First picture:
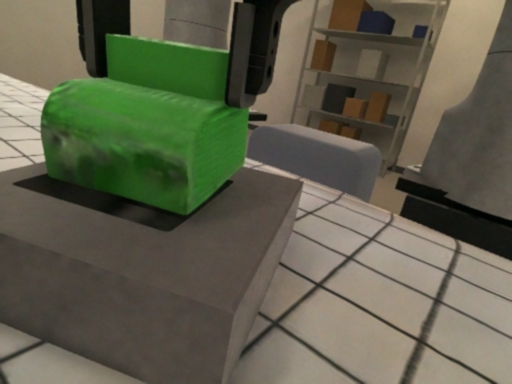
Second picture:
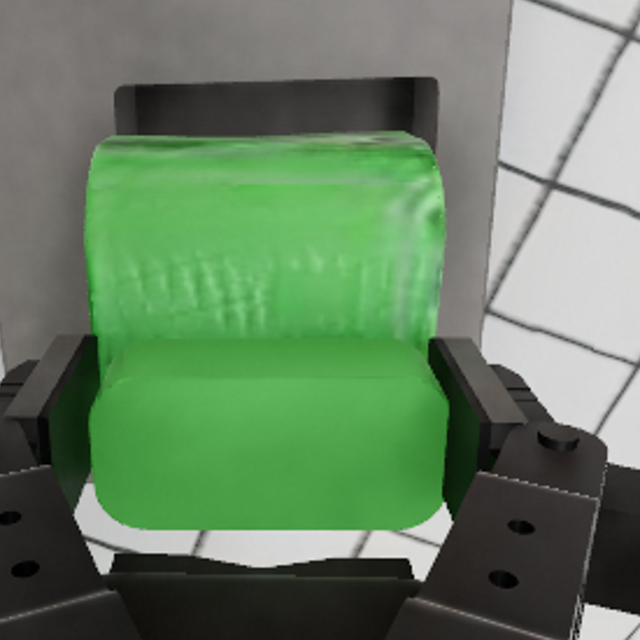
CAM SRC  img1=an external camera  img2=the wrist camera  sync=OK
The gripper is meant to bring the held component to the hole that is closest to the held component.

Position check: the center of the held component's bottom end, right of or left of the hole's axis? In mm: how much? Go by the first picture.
right, 7.8 mm
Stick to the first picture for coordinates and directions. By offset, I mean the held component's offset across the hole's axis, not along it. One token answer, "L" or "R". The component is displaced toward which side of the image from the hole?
R
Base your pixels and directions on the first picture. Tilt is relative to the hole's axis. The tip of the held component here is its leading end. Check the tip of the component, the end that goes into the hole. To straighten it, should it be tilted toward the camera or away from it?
Toward the camera
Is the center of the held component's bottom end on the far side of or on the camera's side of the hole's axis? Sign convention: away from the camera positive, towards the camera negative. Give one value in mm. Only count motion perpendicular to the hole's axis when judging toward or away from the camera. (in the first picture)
4.7
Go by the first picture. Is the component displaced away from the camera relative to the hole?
Yes
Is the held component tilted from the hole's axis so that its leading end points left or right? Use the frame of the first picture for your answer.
right
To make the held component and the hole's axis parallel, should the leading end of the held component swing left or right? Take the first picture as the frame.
left
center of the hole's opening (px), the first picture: [140, 182]
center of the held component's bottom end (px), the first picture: [159, 170]
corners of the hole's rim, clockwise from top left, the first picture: [8, 183], [123, 152], [235, 181], [170, 233]
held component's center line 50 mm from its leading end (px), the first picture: [160, 56]
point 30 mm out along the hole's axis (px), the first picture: [144, 116]
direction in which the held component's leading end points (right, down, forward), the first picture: [-0.13, 0.90, 0.42]
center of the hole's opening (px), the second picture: [275, 236]
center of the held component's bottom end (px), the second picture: [257, 278]
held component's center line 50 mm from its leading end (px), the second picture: [258, 359]
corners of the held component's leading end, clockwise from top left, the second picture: [105, 134], [409, 130], [395, 408], [121, 409]
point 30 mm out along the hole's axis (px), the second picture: [277, 285]
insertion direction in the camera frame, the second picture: [0.05, -0.39, 0.92]
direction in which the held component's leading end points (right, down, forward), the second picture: [0.03, -0.30, 0.95]
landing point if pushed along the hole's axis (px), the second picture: [257, 270]
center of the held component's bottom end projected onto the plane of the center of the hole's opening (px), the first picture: [158, 180]
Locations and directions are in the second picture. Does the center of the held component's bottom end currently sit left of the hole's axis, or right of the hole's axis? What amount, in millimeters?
left, 4.1 mm
